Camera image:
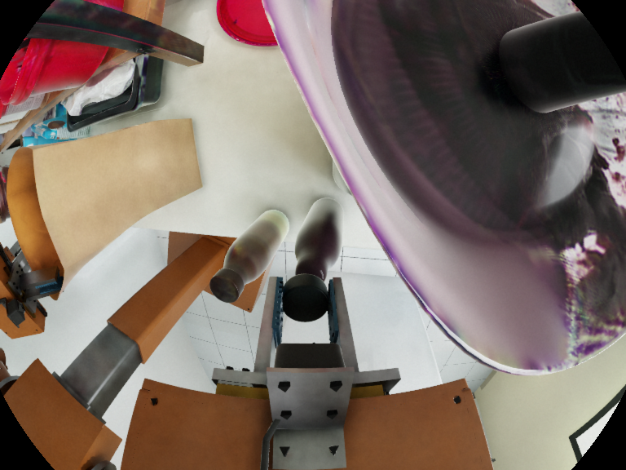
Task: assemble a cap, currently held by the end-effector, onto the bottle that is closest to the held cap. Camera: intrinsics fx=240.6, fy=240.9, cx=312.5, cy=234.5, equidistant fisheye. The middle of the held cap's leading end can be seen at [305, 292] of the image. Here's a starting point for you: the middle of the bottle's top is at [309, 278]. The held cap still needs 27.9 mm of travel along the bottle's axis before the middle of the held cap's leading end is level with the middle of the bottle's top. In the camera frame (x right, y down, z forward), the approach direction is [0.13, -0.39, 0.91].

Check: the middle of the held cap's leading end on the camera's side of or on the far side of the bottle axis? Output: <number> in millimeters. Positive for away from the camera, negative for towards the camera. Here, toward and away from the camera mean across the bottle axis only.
-6.5
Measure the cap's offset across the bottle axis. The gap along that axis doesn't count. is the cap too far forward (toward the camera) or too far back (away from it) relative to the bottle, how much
too far forward, 6.5 mm
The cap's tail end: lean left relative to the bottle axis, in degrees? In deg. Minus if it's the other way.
-9
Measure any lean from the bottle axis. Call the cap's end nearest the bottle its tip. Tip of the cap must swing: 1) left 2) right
2
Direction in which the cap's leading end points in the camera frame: [-0.04, -0.38, 0.92]
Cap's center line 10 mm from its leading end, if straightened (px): [302, 300]
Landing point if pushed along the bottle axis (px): [310, 271]
